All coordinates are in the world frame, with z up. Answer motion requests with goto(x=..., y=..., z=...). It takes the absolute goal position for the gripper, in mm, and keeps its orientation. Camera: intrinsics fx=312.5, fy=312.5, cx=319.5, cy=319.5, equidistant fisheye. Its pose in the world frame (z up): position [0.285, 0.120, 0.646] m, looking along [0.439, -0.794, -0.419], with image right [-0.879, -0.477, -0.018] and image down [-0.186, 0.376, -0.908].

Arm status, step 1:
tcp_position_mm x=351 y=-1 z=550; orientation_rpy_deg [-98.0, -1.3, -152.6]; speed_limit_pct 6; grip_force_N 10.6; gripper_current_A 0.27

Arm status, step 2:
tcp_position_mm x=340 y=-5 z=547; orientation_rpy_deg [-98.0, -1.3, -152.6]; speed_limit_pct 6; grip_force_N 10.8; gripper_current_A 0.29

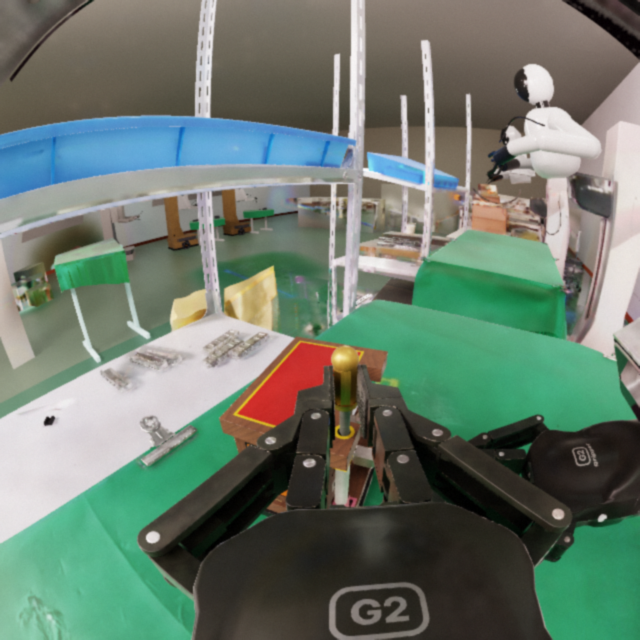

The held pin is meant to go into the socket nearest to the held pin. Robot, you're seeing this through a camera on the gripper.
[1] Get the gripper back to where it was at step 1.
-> goto(x=351, y=-1, z=550)

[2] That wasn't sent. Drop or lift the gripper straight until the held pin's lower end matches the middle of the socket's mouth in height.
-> goto(x=340, y=-5, z=545)

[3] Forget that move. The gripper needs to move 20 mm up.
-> goto(x=340, y=-5, z=567)
